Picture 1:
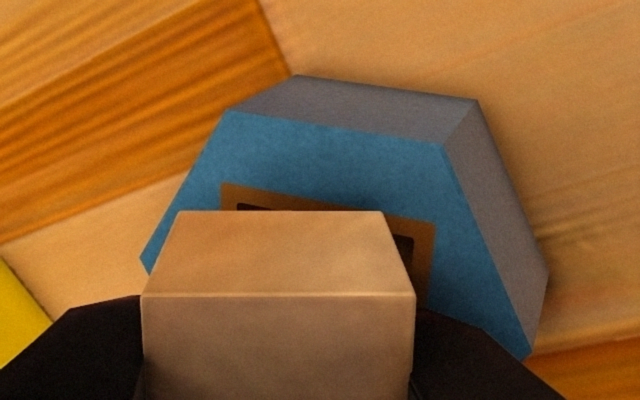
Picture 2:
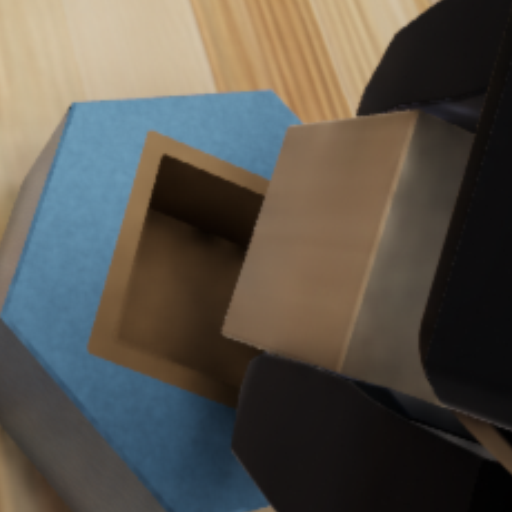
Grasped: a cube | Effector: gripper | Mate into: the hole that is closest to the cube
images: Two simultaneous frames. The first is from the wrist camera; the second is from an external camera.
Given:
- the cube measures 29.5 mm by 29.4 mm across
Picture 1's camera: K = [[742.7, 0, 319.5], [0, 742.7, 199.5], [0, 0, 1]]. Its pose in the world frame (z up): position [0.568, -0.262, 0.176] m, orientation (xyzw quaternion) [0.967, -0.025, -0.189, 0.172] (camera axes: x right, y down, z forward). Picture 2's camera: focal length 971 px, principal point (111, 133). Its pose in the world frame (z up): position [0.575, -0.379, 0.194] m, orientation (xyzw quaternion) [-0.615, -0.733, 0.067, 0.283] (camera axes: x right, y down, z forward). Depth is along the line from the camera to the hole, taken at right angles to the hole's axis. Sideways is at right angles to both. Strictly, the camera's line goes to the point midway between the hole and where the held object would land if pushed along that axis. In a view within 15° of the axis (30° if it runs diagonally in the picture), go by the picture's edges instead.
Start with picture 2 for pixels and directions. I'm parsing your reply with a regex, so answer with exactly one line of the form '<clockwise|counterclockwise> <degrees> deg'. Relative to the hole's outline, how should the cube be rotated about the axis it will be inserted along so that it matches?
clockwise 3 deg

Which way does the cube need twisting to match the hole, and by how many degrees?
Clockwise, 3°

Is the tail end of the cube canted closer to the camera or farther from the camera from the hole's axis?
Closer

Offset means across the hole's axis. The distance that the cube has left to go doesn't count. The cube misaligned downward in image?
Yes

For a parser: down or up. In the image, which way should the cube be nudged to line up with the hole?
up

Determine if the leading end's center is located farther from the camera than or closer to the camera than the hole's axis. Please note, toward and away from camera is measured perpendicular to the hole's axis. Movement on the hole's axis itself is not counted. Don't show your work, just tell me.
Farther

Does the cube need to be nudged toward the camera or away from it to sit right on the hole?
Toward it
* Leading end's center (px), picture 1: (280, 303)
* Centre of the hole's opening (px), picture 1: (317, 302)
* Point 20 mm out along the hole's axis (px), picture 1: (269, 363)
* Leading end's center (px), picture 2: (345, 263)
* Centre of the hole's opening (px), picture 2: (234, 279)
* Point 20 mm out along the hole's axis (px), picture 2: (300, 230)
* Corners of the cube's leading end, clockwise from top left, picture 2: (286, 124), (461, 199), (403, 399), (218, 333)
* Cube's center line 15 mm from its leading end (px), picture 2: (410, 272)
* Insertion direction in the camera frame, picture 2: [-0.33, 0.45, 0.83]
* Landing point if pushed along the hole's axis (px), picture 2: (286, 300)
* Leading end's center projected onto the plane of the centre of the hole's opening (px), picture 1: (320, 257)
